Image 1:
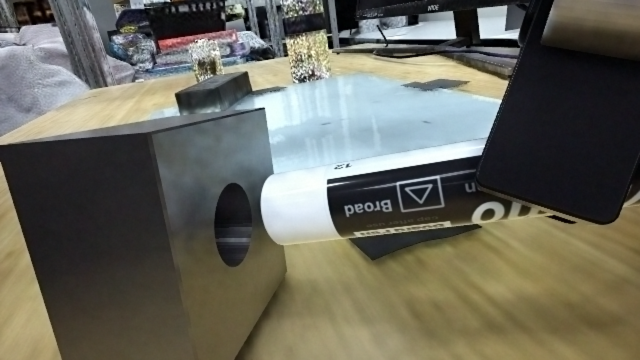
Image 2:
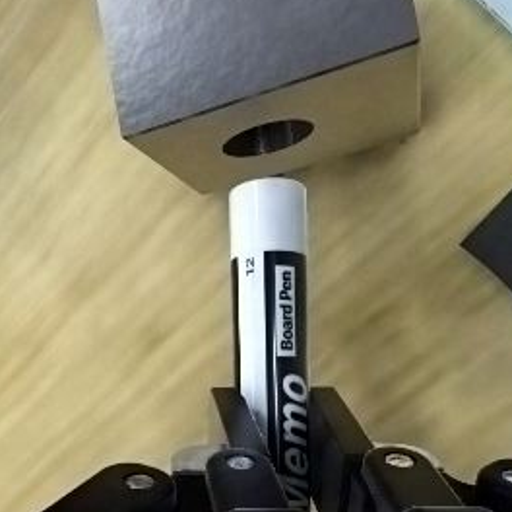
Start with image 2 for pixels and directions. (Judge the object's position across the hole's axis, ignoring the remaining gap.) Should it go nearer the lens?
No
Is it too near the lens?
Yes
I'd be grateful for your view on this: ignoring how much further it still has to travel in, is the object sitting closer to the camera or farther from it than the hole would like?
closer
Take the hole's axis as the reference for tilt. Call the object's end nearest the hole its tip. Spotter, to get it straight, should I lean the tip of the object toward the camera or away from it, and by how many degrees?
Toward the camera, 7.2°
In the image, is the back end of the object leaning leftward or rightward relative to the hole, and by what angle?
Leftward, 8.5°
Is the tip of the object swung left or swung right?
It's swung right.
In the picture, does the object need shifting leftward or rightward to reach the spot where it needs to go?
It needs shifting rightward.
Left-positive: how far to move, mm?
-2.3 mm
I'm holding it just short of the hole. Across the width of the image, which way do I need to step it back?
To the right.
